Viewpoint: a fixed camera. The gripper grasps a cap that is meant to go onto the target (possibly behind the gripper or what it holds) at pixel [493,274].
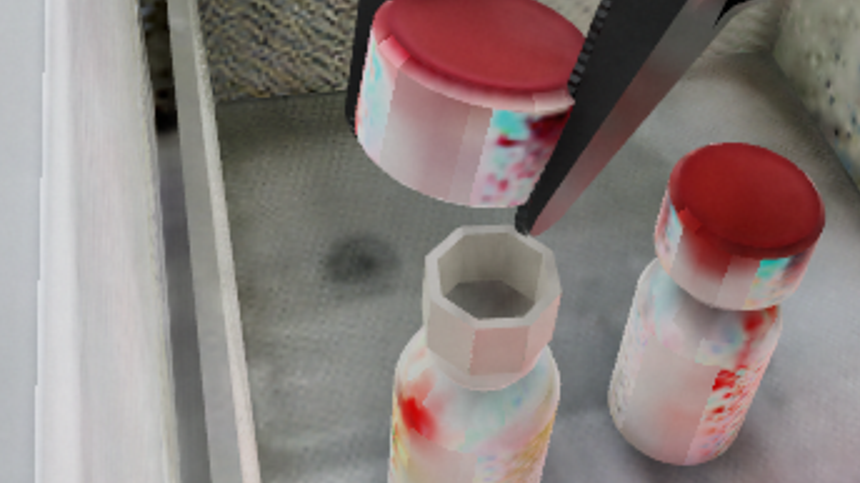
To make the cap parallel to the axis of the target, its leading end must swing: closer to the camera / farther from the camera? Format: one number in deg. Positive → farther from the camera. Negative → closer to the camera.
10
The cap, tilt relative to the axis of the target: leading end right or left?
left
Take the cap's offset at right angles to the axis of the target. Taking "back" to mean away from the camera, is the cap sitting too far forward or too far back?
too far forward
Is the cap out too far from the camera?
No
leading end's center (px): (464, 140)
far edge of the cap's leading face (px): (471, 83)
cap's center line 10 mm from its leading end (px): (485, 59)
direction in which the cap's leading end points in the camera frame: [-0.26, 0.81, 0.52]
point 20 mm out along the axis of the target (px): (509, 163)
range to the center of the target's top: 14.8 cm
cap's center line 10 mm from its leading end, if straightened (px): (472, 67)
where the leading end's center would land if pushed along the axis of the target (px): (444, 322)
